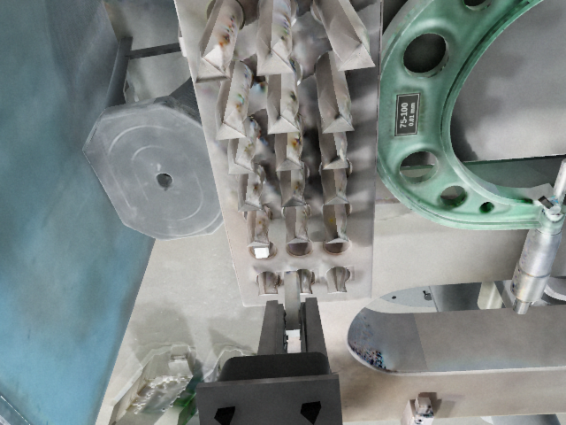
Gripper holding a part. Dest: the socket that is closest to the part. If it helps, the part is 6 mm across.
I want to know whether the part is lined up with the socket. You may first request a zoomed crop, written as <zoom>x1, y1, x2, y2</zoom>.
<zoom>220, 200, 360, 340</zoom>
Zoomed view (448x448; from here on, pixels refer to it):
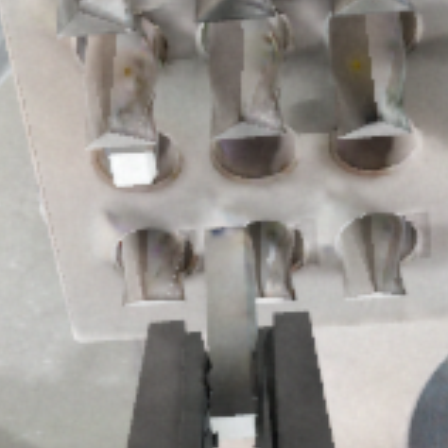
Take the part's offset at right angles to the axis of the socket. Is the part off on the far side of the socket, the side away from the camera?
No
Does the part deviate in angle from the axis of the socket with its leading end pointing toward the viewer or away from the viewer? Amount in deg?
toward, 10°
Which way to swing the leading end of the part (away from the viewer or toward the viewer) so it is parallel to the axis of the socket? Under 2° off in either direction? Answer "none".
away
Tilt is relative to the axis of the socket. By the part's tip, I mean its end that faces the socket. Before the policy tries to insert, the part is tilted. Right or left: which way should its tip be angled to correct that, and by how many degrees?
Right, 2 degrees
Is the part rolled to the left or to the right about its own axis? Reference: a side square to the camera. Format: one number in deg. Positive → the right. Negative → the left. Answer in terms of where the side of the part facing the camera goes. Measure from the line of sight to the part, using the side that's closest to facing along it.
-4
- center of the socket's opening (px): (255, 152)
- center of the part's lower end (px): (229, 239)
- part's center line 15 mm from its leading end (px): (233, 341)
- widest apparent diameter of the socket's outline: 84 px
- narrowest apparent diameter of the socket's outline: 61 px
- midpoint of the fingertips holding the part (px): (234, 371)
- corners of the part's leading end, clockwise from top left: (204, 228), (250, 224), (254, 250), (209, 253)
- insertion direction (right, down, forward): [0.01, -0.63, 0.78]
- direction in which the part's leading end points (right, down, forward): [-0.02, -0.75, 0.66]
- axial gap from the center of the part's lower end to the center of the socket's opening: 19 mm
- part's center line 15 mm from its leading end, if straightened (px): (229, 328)
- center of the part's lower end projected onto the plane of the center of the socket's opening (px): (228, 142)
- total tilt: 10°
